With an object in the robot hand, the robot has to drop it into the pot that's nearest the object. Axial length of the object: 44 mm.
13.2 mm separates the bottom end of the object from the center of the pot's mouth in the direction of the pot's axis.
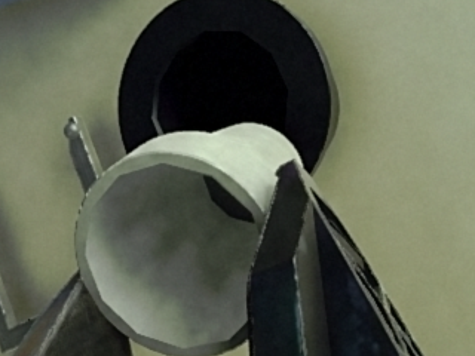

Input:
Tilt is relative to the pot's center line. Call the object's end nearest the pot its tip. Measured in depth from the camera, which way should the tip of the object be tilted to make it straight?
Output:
Toward the camera

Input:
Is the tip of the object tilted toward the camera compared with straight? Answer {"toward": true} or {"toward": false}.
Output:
{"toward": false}

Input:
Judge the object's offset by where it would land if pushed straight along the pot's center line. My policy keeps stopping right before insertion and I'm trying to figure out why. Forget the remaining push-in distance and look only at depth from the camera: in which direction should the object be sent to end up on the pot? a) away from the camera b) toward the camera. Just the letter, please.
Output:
a

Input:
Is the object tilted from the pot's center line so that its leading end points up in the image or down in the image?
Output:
Up

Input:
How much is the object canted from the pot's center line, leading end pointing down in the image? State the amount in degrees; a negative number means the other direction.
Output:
-14
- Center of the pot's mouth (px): x=217, y=104
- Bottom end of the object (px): x=252, y=173
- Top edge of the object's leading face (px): x=248, y=122
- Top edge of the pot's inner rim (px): x=217, y=32
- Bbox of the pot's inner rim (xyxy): [154, 33, 284, 176]
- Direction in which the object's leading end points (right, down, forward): [0.36, -0.22, 0.90]
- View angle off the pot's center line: 26°
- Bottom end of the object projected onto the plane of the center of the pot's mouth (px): x=278, y=171
